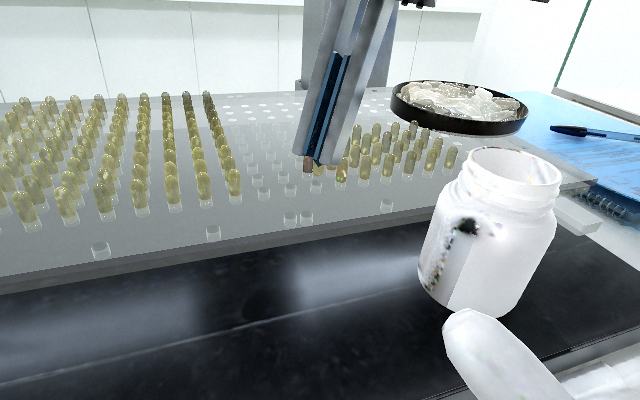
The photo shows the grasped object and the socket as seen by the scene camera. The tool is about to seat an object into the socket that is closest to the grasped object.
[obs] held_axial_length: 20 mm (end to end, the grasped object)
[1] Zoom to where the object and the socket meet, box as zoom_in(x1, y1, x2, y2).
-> zoom_in(250, 130, 350, 230)
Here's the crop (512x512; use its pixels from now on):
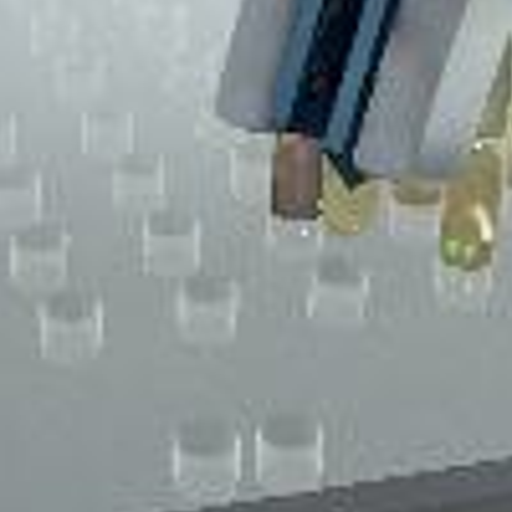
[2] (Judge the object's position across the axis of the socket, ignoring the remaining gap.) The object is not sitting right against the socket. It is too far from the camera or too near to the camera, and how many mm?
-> Too near to the camera, by 3.1 mm.
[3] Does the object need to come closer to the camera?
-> No.
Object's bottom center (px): [341, 235]
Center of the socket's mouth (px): [339, 272]
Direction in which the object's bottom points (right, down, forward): [-0.19, 0.88, 0.44]
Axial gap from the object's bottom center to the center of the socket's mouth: 6.4 mm
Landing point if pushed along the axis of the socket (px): [337, 285]
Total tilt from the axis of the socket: 9 deg
